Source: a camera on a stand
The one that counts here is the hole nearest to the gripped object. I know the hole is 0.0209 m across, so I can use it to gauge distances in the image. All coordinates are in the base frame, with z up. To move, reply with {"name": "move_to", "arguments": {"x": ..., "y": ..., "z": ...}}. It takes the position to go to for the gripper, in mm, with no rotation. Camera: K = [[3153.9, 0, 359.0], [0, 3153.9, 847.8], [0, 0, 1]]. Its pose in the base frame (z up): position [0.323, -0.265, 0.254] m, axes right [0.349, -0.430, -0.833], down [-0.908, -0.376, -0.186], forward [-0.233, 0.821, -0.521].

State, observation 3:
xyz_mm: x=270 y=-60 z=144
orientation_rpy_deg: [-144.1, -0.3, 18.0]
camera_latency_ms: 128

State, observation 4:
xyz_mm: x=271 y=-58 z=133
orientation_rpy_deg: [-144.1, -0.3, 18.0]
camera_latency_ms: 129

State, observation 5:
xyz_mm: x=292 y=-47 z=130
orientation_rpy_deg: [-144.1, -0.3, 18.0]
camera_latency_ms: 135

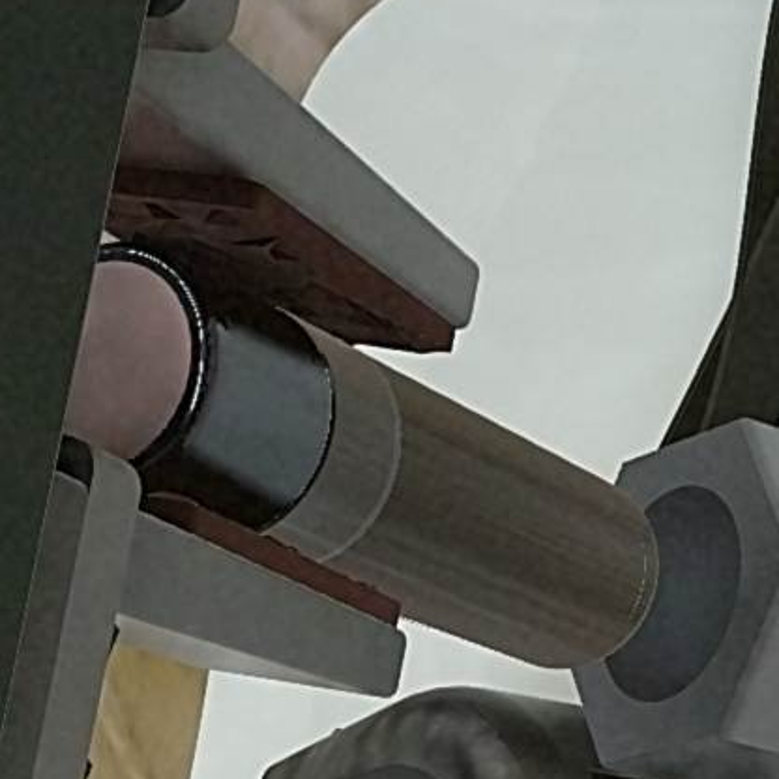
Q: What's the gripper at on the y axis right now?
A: -47
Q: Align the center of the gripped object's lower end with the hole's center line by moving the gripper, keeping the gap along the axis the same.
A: {"name": "move_to", "arguments": {"x": 293, "y": -47, "z": 130}}
